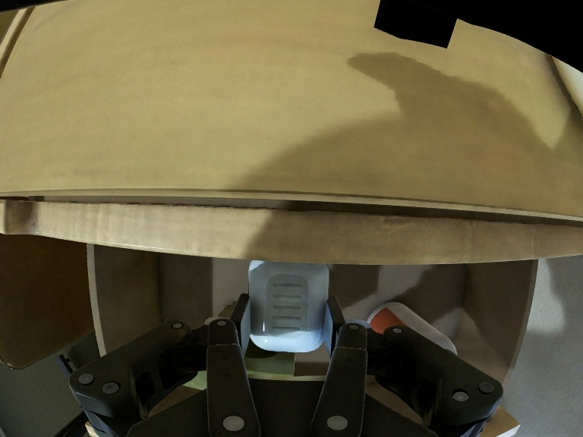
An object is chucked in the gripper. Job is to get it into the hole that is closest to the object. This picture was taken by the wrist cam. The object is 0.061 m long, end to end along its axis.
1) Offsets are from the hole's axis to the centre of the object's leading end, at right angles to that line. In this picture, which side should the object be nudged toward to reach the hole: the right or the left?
It should be nudged toward the left.
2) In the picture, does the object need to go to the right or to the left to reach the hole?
It needs to go to the left.
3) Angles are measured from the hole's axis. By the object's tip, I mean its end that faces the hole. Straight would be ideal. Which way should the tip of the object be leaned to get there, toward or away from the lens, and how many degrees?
Away from the lens, 4°
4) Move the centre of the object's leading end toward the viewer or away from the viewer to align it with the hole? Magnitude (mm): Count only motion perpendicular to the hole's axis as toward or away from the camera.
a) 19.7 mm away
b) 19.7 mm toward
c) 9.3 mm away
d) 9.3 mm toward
c
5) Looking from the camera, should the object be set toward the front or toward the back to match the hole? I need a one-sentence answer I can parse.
It should be set toward the back.
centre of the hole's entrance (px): [242, 347]
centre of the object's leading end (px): [286, 350]
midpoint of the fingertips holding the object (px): [287, 309]
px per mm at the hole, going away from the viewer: 0.7
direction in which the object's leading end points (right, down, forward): [-0.03, 1.00, -0.08]
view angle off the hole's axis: 61 degrees
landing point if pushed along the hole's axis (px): [286, 356]
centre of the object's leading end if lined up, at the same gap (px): [241, 342]
